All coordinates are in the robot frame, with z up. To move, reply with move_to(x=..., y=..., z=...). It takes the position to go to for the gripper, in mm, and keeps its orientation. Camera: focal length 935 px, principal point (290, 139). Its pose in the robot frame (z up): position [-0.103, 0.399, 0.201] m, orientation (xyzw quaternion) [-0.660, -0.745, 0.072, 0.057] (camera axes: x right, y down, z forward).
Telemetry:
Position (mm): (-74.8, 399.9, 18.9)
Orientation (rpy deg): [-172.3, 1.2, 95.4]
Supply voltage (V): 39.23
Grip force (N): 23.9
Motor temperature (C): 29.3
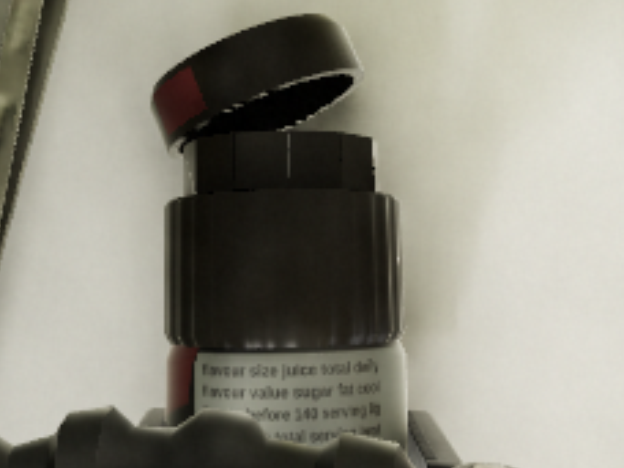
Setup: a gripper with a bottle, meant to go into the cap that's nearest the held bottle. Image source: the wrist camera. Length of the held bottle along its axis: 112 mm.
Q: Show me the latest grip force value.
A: 23.9 N
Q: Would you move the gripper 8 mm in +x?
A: move_to(x=-66.8, y=399.9, z=18.9)
